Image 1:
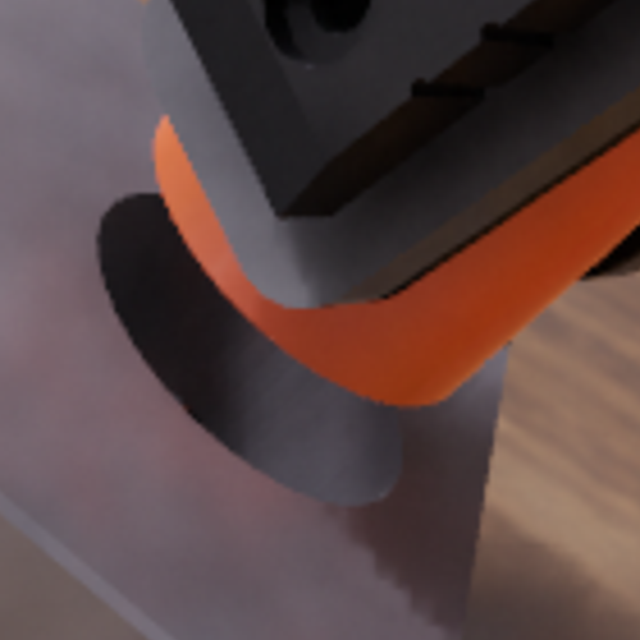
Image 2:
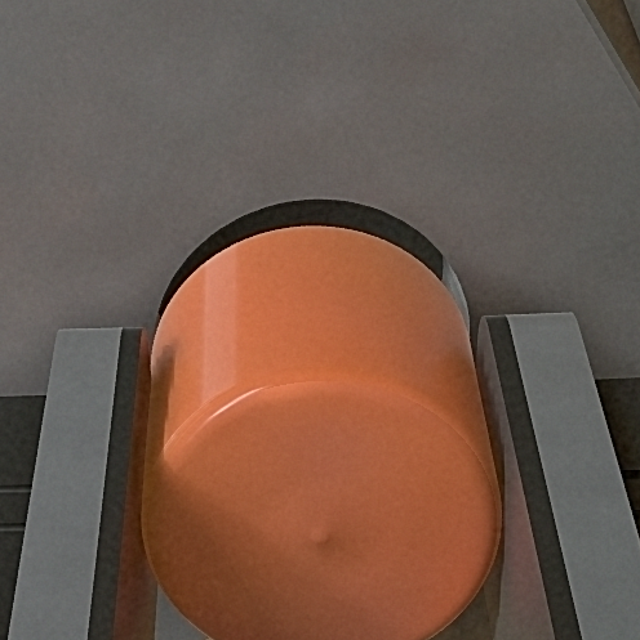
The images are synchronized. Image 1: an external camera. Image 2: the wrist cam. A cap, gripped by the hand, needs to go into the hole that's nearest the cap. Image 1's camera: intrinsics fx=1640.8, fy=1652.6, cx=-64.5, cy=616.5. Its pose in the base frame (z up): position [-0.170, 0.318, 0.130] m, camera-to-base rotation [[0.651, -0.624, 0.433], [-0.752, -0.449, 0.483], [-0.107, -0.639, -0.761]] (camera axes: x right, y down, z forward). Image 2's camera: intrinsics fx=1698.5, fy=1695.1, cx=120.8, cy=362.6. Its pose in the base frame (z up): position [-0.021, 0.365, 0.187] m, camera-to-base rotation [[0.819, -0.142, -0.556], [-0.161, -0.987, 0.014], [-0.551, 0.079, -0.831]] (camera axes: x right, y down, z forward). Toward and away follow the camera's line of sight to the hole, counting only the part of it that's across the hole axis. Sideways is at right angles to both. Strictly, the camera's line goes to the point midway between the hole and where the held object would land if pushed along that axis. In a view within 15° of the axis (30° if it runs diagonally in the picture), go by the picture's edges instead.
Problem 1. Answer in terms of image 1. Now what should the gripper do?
Tilt the cap's tail end 3° away from the viewer, pivoting on its leading end. Move the cap 2 mm toward the bottom of the picture. Then guide it straight in.
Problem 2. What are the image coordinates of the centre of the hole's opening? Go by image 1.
[255, 343]
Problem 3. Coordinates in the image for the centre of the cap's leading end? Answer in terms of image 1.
[312, 248]
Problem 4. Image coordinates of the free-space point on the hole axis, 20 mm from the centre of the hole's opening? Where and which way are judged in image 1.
[465, 139]
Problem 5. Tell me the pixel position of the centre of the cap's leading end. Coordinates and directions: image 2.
[309, 370]
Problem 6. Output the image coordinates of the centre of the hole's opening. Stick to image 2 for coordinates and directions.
[311, 345]
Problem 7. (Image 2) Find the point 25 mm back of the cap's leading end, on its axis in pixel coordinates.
[320, 536]
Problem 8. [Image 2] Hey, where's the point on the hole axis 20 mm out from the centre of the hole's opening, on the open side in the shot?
[333, 461]
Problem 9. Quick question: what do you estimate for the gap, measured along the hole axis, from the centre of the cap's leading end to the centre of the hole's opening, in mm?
8 mm
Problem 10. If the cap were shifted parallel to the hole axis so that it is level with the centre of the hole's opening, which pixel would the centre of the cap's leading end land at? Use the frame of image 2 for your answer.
[302, 328]
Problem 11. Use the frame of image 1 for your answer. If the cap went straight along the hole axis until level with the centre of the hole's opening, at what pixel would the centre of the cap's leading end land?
[236, 324]
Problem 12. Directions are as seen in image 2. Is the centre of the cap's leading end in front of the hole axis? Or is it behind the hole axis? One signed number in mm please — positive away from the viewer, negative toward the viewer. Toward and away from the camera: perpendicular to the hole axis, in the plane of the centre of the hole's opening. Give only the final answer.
-2
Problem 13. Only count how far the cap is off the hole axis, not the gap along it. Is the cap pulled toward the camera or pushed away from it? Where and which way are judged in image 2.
pulled
